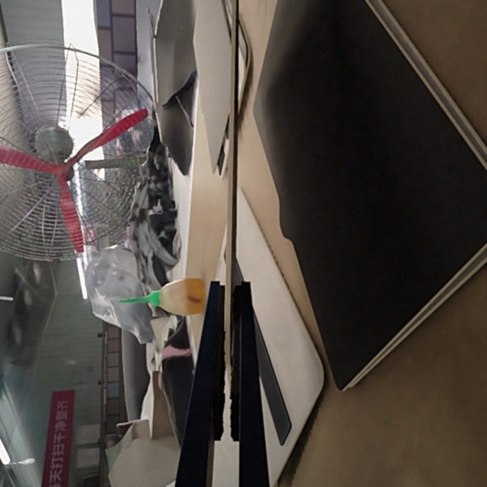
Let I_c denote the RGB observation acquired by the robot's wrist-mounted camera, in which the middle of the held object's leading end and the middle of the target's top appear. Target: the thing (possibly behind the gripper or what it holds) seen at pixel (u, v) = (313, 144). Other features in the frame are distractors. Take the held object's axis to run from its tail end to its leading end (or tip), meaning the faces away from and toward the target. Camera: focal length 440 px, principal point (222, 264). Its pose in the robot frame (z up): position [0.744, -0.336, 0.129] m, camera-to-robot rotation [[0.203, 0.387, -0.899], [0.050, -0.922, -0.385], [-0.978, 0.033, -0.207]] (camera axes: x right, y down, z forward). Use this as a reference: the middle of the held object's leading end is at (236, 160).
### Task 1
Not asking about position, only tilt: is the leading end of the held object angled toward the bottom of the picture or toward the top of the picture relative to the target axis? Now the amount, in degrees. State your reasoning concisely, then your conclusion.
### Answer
Leading end at (236, 160)
10 mm back along its center line: (220, 160)
If it were straight, that would be at (221, 160)
The difference has a component of 0.3 px toward the bottom of the picture
At about 1.62 px/mm, that's 0.3 / 1.62 = 0.2 mm
Its tail end leans asin(0.2 / 10) = 1° that way, so its leading end points toward the top of the picture
Answer: 1° up
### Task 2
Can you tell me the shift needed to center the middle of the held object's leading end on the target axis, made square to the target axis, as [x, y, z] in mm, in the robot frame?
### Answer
[-3.1, 10.8, 0.0]
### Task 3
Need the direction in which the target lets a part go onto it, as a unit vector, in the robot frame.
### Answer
[0.00, 0.00, -1.00]
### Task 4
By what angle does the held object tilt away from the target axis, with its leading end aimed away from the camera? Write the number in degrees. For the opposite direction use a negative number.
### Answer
-14
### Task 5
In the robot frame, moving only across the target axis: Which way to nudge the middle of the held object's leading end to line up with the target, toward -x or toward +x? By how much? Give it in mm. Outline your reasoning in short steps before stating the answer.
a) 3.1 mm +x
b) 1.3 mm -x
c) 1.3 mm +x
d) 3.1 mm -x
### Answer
Move toward the bottom of the picture ≈ -11.1 mm, along [0.15, -0.99, 0.00]
Move further from the camera ≈ 1.5 mm, along [-0.99, -0.15, 0.00]
x: -11.1 × 0.15 + 1.5 × -0.99 = -3.1 mm
Answer: d
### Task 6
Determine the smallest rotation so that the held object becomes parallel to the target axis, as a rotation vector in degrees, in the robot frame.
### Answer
[-3, 14, 0]
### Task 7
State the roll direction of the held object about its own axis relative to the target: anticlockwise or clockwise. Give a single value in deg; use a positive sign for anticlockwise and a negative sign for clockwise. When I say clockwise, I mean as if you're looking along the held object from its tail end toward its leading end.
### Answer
-13
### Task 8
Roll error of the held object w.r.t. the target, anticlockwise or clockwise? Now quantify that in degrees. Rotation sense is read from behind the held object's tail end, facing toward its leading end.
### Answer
13° clockwise
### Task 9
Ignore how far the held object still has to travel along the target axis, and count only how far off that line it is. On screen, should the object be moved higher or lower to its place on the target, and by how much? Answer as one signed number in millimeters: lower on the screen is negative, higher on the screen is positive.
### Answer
+11.1 mm
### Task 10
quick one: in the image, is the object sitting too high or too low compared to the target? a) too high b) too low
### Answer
b
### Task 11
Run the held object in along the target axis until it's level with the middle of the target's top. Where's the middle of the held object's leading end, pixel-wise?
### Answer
(313, 161)
